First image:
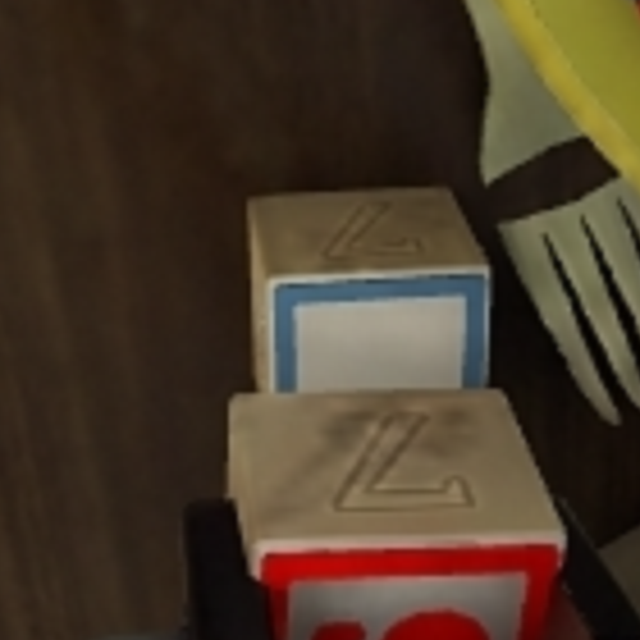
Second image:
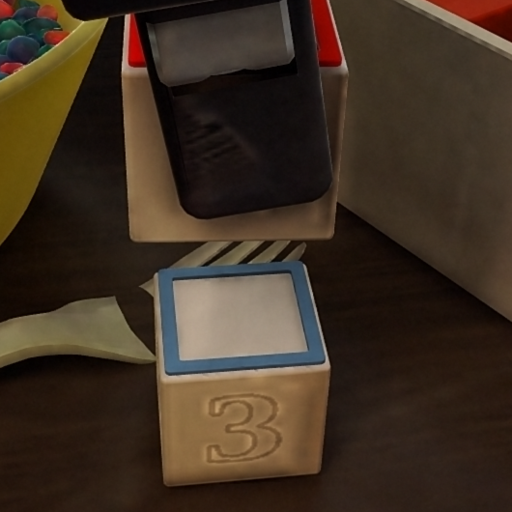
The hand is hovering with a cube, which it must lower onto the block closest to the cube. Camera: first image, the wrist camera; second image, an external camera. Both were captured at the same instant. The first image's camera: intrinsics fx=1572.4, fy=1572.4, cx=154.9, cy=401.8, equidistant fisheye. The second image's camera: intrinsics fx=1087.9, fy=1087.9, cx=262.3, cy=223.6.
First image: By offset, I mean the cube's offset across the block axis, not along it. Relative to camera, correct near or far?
Far

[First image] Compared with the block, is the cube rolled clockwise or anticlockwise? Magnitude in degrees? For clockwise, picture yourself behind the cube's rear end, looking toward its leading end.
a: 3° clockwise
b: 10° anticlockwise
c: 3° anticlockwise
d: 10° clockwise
a

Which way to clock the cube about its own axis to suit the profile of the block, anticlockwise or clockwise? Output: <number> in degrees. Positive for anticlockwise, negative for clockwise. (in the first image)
3

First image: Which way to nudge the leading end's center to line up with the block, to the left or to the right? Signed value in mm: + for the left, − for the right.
-7.2

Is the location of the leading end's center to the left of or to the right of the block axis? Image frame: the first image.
left

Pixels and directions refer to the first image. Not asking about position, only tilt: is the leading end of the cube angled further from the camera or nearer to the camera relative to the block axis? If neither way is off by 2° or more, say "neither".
neither

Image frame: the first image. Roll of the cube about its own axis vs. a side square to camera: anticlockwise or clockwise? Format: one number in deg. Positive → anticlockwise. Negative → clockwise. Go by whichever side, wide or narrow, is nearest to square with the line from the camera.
-16
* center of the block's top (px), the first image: (381, 377)
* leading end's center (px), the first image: (358, 504)
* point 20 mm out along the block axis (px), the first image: (407, 455)
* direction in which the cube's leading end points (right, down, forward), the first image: [-0.03, -0.49, 0.87]
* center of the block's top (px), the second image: (238, 312)
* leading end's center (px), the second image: (227, 185)
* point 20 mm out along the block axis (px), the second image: (239, 226)
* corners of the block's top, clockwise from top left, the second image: (156, 268), (302, 259), (328, 361), (164, 372)
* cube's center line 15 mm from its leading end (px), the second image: (229, 104)
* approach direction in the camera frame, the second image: [-0.03, 0.80, 0.60]
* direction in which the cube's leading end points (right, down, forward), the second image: [-0.03, 0.80, 0.60]
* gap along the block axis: 34.6 mm
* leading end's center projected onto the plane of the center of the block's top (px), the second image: (226, 344)
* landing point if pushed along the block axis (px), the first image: (319, 362)

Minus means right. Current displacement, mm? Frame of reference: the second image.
2.1 mm

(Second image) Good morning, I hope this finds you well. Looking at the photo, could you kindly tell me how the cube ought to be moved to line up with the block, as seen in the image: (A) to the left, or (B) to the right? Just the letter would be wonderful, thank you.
B
